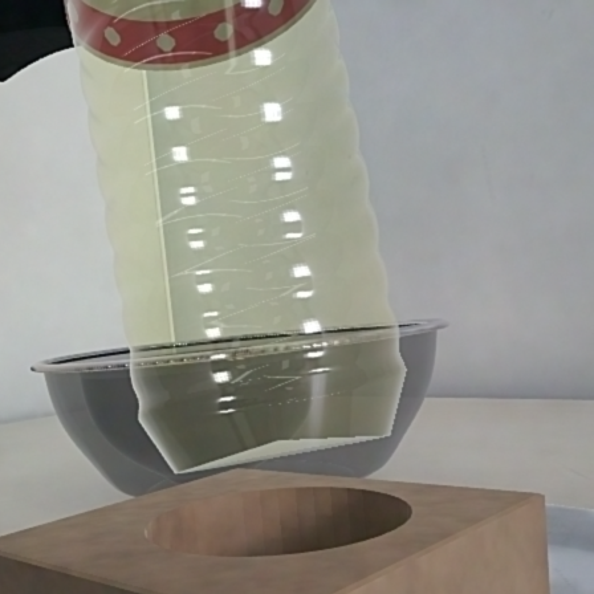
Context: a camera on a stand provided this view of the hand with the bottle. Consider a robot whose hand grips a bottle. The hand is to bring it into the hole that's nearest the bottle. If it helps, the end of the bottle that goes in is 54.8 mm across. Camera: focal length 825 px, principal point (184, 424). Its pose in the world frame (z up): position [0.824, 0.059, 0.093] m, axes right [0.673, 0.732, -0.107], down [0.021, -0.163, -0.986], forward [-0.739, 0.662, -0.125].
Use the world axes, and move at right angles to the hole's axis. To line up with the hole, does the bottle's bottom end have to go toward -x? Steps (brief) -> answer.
Move to the right ≈ -2.3 mm, along [0.74, 0.67, 0.00]
Move further from the camera ≈ 3.7 mm, along [-0.67, 0.74, 0.00]
x: -2.3 × 0.74 + 3.7 × -0.67 = -4.2 mm
=> yes

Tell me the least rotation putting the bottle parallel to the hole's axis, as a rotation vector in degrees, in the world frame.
[5, 11, 0]

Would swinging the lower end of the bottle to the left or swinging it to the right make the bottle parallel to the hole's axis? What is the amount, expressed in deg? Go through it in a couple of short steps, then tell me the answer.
Lower end at (281, 454)
50 mm back along its center line: (237, 218)
If it were straight, that would be at (257, 205)
The difference has a component of 21.6 px to the left
At about 4.96 px/mm, that's 21.6 / 4.96 = 4.4 mm
Its upper end leans asin(4.4 / 50) = 5° that way, so its lower end points to the right
=> left, 5°

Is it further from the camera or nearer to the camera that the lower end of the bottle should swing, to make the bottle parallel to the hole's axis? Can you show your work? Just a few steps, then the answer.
If it were straight, the bottle would be seen about 80° from end-on
It's seen about 91° from end-on
Its upper end leans 91 - 80 = 11° further from the camera, so its lower end points nearer to the camera
=> further

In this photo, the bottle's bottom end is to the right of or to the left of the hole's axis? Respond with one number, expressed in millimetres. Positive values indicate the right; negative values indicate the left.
2.3

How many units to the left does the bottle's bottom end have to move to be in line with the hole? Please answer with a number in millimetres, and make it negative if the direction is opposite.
2.3

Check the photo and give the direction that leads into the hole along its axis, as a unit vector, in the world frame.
[0.00, 0.00, -1.00]

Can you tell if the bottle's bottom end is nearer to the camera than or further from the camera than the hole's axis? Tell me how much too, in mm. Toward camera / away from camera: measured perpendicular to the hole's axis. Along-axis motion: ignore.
nearer, 3.7 mm

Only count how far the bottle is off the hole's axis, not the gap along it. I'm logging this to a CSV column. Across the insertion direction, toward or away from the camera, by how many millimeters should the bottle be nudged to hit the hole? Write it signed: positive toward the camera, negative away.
-3.7
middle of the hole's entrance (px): (275, 516)
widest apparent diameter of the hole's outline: 267 px
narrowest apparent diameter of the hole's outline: 67 px
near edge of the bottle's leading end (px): (279, 453)
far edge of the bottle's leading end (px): (282, 456)
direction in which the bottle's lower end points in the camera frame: [0.17, 0.98, -0.07]
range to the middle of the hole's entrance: 17.6 cm
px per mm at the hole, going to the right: 4.8
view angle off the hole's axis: 76°
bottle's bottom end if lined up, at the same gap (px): (269, 452)
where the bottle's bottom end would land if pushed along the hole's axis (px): (287, 520)
